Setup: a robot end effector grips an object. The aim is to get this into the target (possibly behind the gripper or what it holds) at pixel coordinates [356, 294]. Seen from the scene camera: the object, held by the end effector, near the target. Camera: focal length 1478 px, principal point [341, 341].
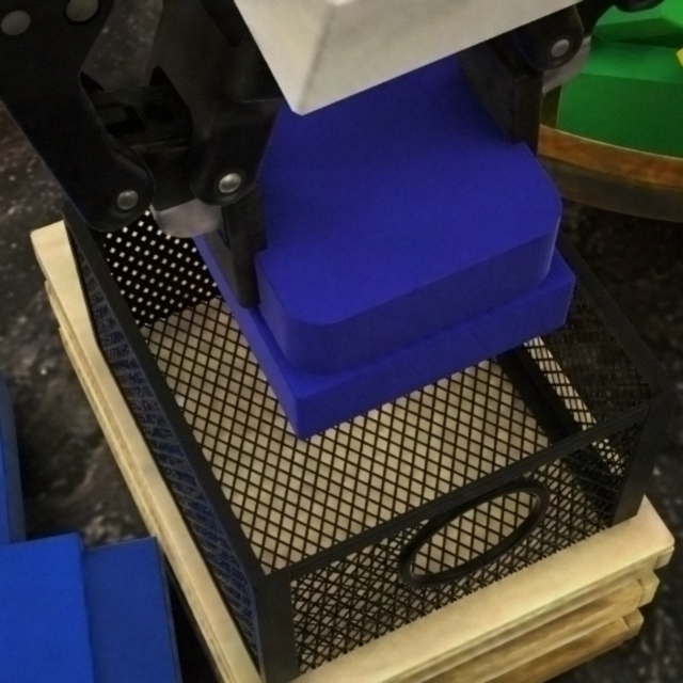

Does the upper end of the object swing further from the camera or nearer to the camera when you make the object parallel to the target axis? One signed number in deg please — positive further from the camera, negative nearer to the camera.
4
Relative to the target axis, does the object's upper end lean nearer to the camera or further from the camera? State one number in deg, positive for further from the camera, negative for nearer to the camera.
-4
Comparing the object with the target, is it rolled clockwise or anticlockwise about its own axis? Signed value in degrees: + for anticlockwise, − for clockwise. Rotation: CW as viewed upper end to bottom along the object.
-1
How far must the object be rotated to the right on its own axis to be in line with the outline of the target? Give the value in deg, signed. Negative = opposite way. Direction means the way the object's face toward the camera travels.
1
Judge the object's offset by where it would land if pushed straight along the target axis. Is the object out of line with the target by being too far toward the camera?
No
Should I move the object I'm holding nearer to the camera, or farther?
I should move it nearer.
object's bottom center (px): [368, 268]
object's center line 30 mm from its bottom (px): [370, 188]
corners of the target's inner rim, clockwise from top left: [73, 202], [428, 69], [665, 394], [265, 577]
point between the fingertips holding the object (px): [371, 227]
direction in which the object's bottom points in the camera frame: [0.00, 0.50, 0.87]
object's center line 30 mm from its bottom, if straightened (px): [370, 181]
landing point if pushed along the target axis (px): [368, 281]
